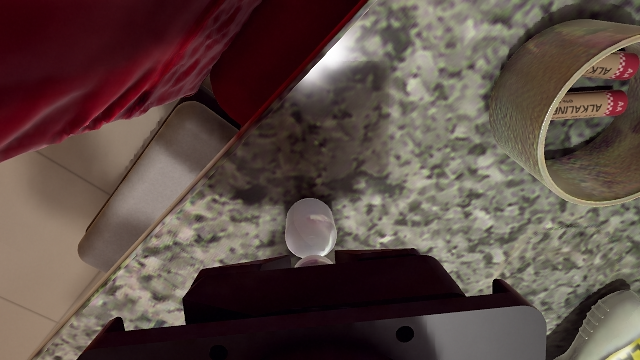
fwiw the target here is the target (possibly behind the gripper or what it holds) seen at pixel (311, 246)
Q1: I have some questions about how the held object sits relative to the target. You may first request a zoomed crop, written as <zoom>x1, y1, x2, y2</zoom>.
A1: <zoom>240, 210, 360, 330</zoom>
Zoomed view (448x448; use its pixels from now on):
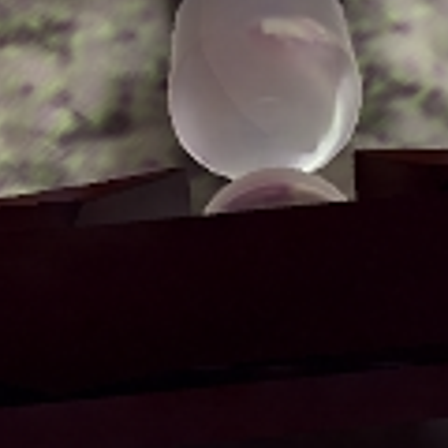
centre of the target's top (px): (268, 136)
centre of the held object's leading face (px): (279, 252)
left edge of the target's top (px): (210, 141)
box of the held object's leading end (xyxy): [192, 165, 365, 339]
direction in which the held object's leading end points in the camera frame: [-0.02, 0.03, 1.00]

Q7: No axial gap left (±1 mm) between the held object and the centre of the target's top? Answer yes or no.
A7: no
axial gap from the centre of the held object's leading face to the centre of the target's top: 2.55 cm
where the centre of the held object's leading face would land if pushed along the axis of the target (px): (269, 134)

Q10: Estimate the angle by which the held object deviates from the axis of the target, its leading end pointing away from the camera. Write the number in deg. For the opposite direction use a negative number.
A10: 29

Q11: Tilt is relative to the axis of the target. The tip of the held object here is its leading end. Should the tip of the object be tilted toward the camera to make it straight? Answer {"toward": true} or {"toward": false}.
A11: {"toward": true}

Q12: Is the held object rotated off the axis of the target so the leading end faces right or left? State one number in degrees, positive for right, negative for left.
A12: 0
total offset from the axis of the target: 0.02 cm
